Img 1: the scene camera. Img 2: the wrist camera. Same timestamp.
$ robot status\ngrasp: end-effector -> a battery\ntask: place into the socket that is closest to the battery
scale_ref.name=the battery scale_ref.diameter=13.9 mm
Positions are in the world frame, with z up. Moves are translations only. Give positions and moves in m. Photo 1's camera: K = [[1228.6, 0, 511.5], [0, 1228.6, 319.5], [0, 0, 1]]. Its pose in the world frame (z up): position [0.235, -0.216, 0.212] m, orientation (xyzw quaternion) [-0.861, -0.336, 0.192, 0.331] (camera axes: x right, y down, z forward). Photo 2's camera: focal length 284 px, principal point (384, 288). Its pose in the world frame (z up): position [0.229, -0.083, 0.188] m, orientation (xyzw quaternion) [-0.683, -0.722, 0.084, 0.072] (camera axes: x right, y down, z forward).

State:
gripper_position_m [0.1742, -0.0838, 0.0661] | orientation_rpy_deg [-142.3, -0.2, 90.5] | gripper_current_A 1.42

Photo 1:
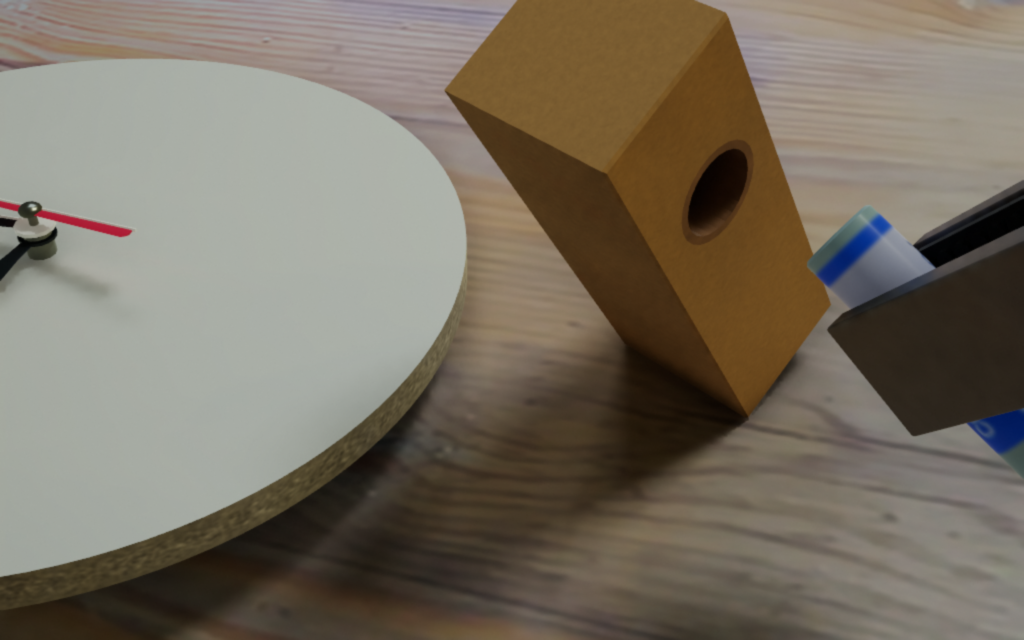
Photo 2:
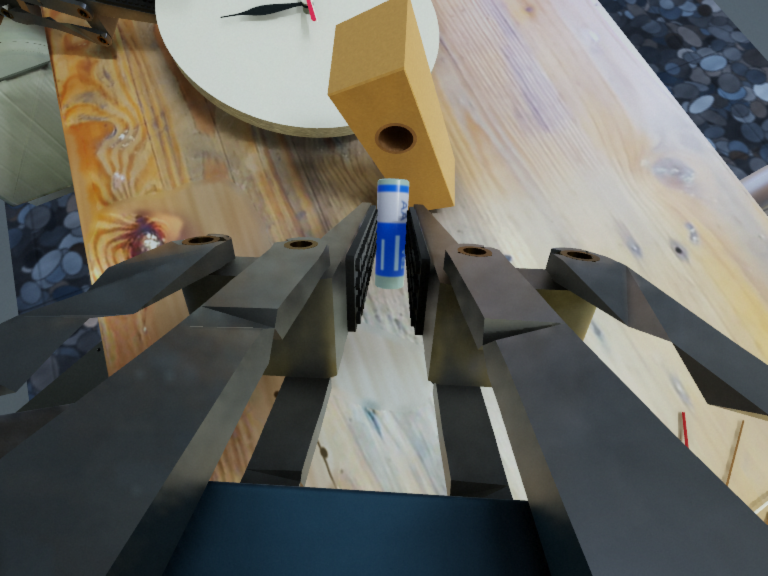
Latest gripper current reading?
1.42 A
